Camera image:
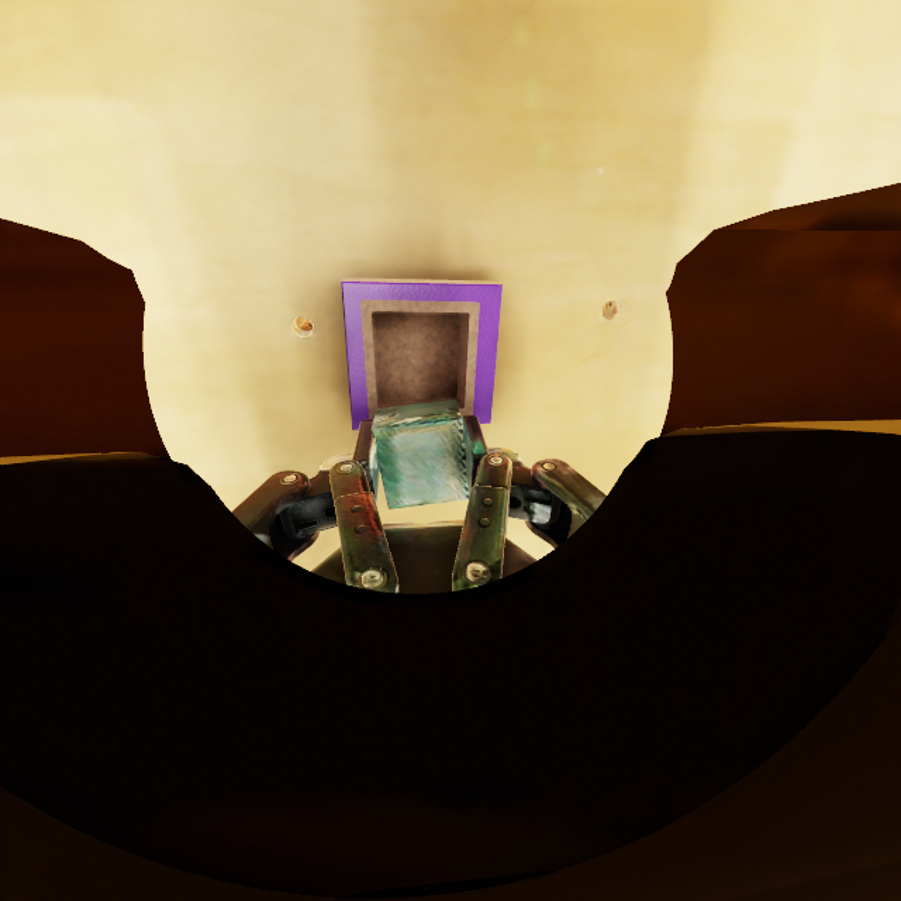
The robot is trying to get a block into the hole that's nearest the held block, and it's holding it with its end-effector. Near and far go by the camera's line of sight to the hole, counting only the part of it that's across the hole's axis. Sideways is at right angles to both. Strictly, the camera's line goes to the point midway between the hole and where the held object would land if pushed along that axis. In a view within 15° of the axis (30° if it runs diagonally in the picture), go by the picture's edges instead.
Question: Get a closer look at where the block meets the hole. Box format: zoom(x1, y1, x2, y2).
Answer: zoom(230, 200, 620, 590)
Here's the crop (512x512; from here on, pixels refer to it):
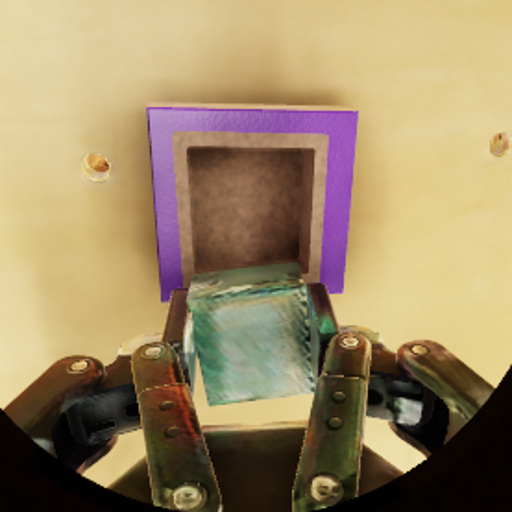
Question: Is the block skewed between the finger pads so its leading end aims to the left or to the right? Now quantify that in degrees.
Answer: 0°
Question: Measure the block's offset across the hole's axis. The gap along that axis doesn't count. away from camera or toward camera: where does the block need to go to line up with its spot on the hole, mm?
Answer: toward camera, 34.0 mm
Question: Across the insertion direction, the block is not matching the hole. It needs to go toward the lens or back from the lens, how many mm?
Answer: Toward the lens, 34.0 mm.
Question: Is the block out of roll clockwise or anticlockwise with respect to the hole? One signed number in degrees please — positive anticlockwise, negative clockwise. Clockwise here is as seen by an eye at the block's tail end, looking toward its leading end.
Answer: +8
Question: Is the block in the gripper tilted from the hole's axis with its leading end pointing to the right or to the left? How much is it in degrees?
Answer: right, 6°
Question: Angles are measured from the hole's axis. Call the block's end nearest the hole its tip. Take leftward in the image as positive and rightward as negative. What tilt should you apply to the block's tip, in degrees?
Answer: 6°
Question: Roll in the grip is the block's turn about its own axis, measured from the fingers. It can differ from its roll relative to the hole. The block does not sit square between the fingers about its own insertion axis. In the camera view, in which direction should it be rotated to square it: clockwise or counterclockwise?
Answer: Clockwise
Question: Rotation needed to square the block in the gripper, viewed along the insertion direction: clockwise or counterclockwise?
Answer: Clockwise
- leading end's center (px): [252, 317]
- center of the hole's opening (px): [252, 215]
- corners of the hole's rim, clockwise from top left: [186, 146], [315, 147], [308, 274], [192, 279]
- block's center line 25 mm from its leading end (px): [253, 347]
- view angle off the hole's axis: 17°
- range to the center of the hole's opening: 19.8 cm
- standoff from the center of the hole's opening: 6.6 mm
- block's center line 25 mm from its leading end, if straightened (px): [263, 348]
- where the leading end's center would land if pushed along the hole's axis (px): [249, 310]
